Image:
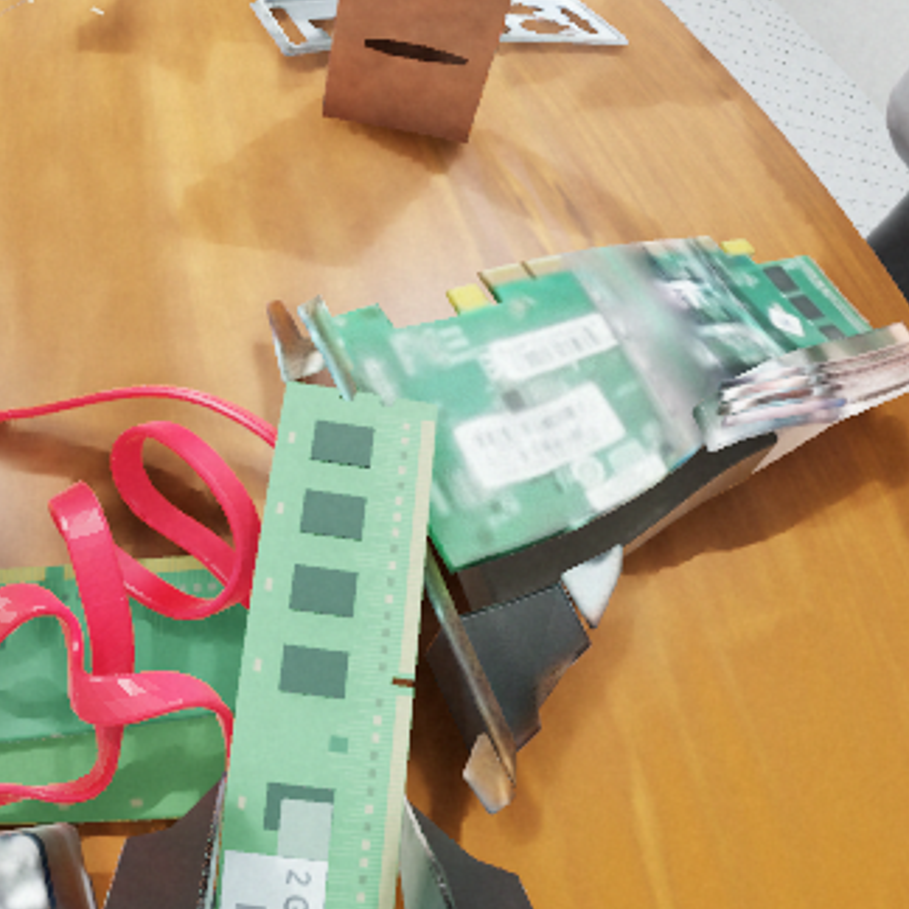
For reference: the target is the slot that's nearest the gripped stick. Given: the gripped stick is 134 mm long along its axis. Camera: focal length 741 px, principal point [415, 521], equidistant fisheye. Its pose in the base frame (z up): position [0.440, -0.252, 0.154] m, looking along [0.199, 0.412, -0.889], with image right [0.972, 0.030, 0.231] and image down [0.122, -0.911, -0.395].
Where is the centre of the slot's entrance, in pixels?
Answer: [416, 52]

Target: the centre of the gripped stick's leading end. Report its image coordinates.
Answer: [362, 393]

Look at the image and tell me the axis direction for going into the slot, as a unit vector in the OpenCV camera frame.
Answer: [0.08, -0.90, 0.42]

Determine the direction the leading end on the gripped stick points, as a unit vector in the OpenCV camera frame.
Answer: [0.10, -0.93, 0.34]

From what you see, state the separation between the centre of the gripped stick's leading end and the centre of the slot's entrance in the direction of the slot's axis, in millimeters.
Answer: 135.6 mm

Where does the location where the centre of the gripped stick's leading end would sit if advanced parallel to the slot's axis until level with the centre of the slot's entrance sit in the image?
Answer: [418, 52]

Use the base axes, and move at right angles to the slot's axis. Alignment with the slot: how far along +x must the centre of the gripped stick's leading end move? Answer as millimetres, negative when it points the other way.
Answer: -0.8

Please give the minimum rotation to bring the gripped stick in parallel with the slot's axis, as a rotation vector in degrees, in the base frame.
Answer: [-5, 0, 0]

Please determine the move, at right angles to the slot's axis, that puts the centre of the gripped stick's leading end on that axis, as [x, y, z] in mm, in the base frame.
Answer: [-0.8, 0.0, 0.0]
